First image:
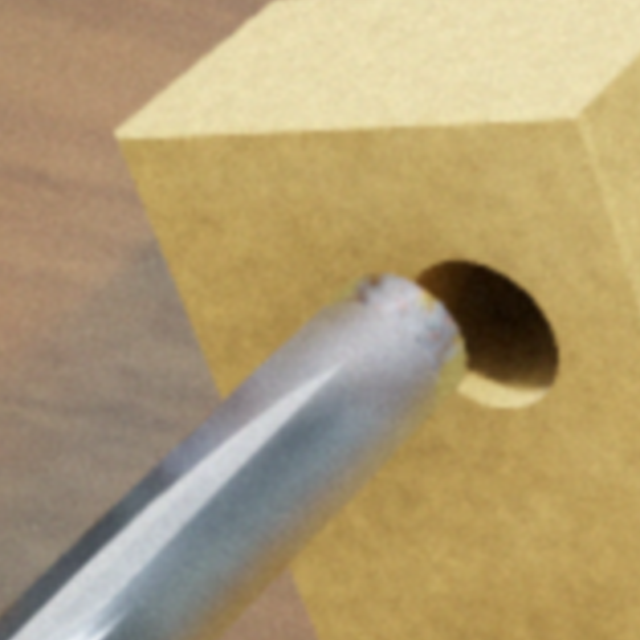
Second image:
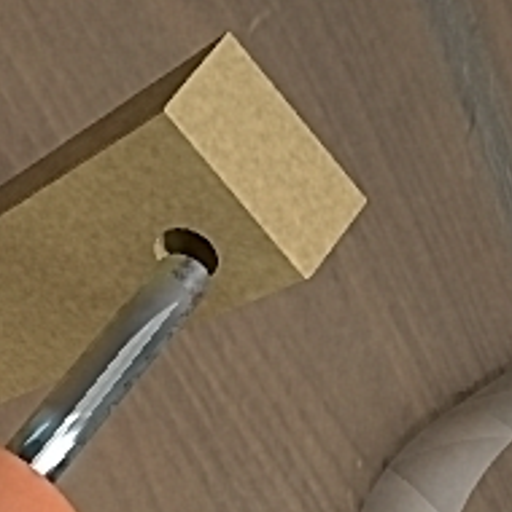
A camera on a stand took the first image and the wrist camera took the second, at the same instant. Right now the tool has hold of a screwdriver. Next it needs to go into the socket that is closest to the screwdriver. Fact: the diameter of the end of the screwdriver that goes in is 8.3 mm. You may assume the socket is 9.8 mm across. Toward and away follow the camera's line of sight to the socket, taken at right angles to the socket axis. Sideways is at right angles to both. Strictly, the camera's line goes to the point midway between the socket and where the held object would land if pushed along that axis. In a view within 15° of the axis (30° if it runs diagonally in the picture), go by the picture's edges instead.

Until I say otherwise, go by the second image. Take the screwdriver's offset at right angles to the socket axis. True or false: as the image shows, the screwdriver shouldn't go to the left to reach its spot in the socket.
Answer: False
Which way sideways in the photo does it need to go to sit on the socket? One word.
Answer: left
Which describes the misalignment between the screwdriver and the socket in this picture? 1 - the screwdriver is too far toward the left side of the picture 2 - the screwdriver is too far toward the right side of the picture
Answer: 2
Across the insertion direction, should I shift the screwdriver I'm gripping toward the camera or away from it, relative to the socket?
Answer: I should shift it away from the camera.
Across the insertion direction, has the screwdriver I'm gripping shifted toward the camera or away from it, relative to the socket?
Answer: It has shifted toward the camera.
